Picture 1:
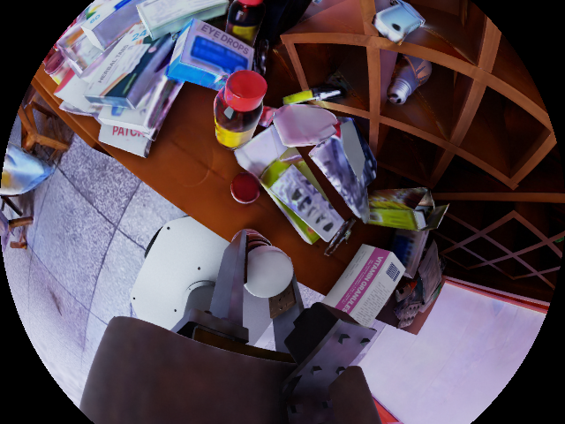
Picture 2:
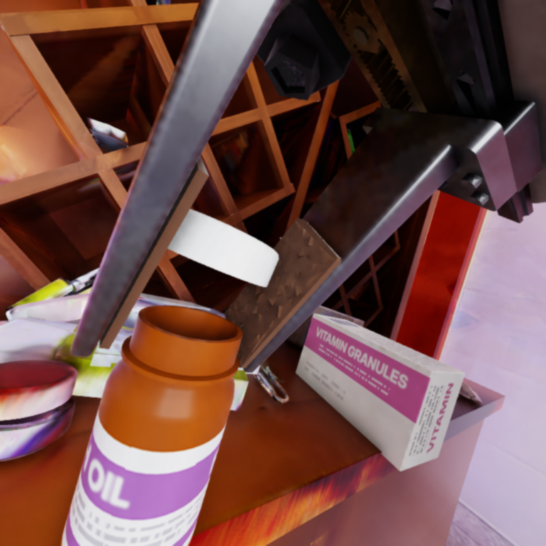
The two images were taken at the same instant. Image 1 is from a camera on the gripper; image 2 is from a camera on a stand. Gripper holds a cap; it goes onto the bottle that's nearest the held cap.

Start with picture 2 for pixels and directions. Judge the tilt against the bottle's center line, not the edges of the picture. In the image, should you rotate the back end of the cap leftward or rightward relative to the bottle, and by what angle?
Leftward, 7°
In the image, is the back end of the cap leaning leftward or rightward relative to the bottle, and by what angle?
Rightward, 7°
